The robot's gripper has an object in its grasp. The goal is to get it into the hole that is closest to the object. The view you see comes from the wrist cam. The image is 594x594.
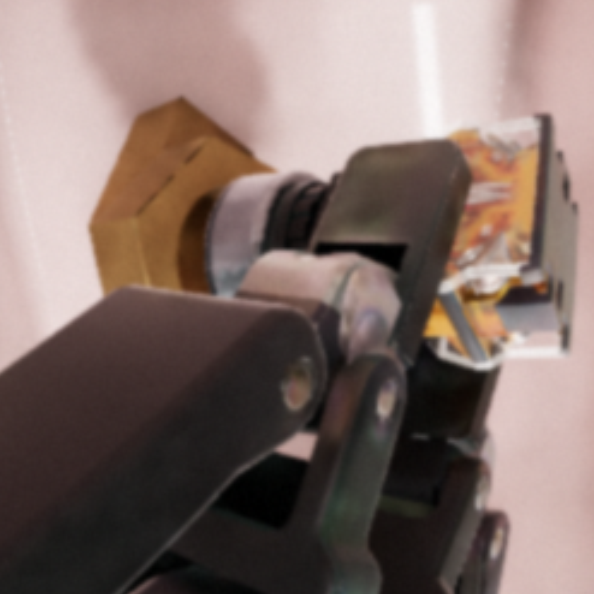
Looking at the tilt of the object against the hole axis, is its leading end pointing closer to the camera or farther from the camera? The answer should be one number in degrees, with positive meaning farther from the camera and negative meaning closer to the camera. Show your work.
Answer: Leading end at [248, 256]
50 mm back along its center line: [472, 243]
If it were straight, that would be at [447, 232]
The difference has a component of 28.5 px farther from the camera
At about 2.86 px/mm, that's 28.5 / 2.86 = 10.0 mm
Its rear end leans asin(10.0 / 50) = 12° that way, so its leading end points closer to the camera
Final answer: -12
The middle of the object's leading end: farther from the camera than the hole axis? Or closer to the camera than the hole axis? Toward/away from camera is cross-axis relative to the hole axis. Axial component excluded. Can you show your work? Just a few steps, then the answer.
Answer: Leading end at [248, 256], hole at [239, 260]
Gap along the axis ≈ 20.1 mm
Pushed straight in, it lands at [192, 261]
Its miss has a component of 46.8 px closer to the camera
Scale that way ≈ 3.15 px/mm
Offset = 46.8 / 3.15 = 14.9 mm
Final answer: closer
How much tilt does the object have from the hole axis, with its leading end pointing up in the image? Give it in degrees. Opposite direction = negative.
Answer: 3
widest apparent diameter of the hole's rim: 154 px
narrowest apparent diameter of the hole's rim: 116 px
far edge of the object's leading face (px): [289, 251]
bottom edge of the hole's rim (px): [247, 337]
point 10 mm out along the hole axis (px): [266, 258]
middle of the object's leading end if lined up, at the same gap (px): [296, 255]
